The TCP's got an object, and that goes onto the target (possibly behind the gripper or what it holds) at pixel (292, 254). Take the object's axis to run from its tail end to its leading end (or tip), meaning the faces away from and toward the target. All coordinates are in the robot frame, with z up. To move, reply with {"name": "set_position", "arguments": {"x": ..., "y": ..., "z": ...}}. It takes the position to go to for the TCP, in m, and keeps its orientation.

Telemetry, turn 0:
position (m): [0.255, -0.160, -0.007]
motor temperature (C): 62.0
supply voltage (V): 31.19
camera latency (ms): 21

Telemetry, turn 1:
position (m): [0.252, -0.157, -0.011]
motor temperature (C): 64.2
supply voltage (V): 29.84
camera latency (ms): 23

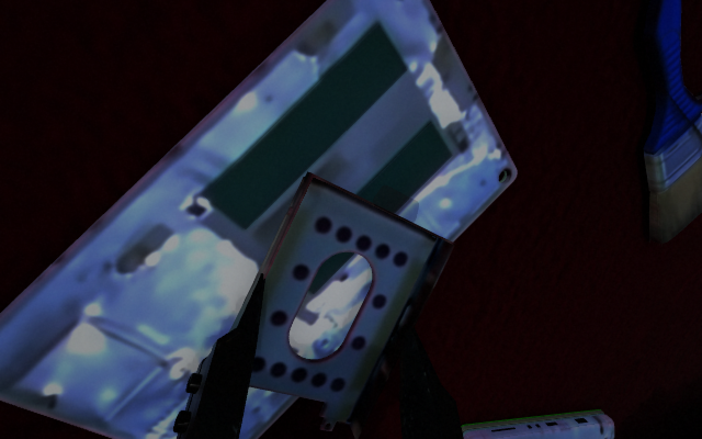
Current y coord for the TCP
-0.157 m
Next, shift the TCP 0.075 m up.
{"name": "set_position", "arguments": {"x": 0.252, "y": -0.157, "z": 0.064}}
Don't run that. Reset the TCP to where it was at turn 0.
{"name": "set_position", "arguments": {"x": 0.255, "y": -0.160, "z": -0.007}}
